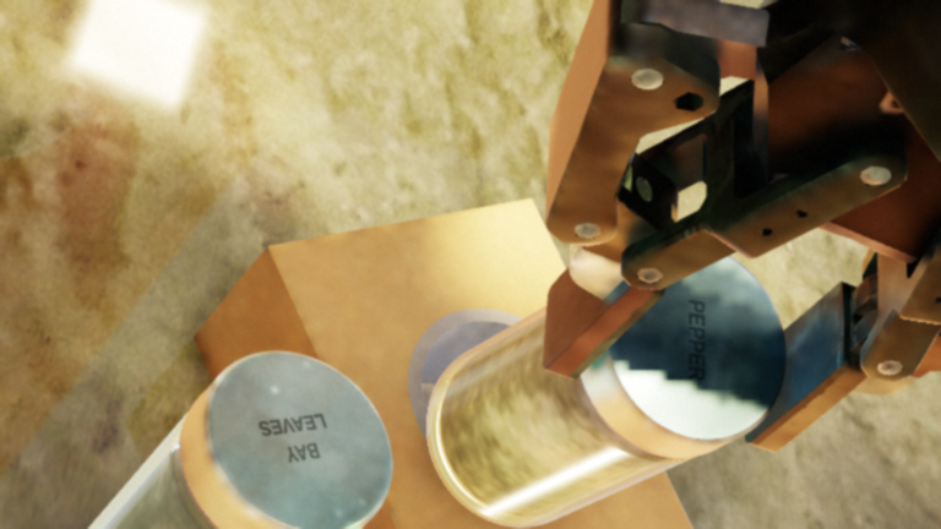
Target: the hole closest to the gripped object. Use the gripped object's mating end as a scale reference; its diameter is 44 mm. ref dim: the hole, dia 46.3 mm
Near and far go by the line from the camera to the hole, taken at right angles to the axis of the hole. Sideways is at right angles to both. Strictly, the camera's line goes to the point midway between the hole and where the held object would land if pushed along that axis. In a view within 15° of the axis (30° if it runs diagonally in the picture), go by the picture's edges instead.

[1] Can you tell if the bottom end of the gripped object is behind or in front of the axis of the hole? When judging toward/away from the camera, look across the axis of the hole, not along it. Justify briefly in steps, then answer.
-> Lower end at [507, 437], hole at [508, 405]
Gap along the axis ≈ 12.2 mm
Pushed straight in, it lands at [483, 460]
Its miss has a component of 56.0 px toward the viewer
Scale that way ≈ 3.19 px/mm
Offset = 56.0 / 3.19 = 17.6 mm
So: In front
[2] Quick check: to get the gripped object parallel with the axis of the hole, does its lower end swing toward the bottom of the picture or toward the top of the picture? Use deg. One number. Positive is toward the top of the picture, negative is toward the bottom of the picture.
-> -8
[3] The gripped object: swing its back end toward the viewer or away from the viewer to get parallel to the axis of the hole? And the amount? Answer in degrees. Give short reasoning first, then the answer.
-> If it were straight, the gripped object would be seen about 41° from end-on
It's seen about 29° from end-on
Its back end leans 41 - 29 = 12° toward the viewer, so its lower end points away from the viewer
So: Away, 12°
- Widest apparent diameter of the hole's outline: 194 px
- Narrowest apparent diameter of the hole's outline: 145 px
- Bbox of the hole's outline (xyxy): [421, 321, 592, 492]
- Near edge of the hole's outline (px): [455, 458]
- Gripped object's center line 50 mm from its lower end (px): [605, 387]
